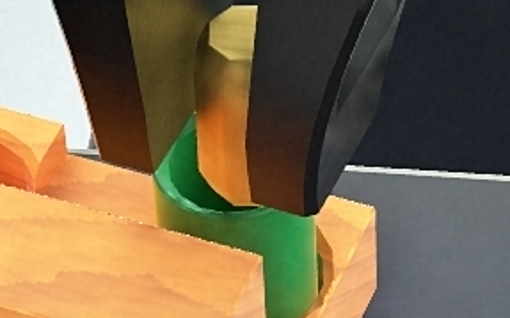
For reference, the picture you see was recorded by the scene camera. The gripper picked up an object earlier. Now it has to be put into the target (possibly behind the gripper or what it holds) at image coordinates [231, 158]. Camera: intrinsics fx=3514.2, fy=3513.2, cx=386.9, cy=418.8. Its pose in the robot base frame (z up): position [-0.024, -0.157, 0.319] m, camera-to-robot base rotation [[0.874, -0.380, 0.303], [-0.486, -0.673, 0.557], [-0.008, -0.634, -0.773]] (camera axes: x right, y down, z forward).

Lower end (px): [251, 179]
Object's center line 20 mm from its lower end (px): [246, 52]
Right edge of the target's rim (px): [301, 154]
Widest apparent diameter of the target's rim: 139 px
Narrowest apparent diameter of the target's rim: 100 px
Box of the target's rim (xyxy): [162, 108, 301, 209]
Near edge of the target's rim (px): [234, 209]
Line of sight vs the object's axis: 41°
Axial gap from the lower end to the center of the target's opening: 2.5 mm
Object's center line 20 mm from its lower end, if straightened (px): [244, 48]
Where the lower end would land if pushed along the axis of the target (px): [252, 195]
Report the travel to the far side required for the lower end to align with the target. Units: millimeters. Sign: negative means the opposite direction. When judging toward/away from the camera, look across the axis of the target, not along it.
5.7
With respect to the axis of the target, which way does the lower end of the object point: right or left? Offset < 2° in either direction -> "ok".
ok
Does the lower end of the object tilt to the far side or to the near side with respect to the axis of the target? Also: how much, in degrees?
Far side, 2°
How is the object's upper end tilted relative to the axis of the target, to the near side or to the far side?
Near side
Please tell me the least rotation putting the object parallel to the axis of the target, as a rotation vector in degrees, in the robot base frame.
[-2, 0, 0]
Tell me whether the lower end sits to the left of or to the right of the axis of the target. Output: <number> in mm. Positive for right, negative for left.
2.0
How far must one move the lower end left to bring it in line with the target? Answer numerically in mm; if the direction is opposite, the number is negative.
2.0
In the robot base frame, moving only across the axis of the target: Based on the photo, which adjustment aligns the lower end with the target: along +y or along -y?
+y
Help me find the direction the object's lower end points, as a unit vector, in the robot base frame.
[0.00, 0.04, -1.00]
